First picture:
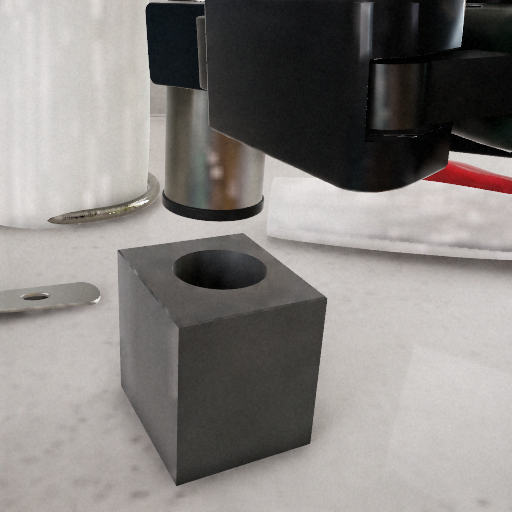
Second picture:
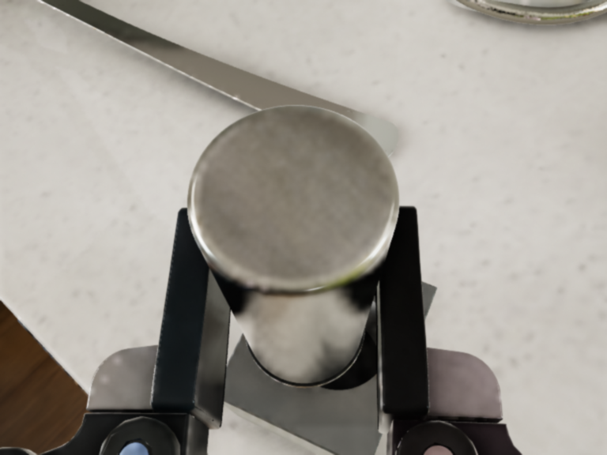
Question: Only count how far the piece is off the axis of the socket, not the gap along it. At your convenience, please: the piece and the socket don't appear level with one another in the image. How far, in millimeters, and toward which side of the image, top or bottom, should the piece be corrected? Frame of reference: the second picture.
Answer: Toward the top, 4 mm
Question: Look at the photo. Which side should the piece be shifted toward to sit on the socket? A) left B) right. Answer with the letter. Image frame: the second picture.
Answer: B
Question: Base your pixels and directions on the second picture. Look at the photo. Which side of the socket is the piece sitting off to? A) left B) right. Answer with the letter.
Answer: A
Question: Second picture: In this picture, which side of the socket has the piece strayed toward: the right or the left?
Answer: It has strayed toward the left.
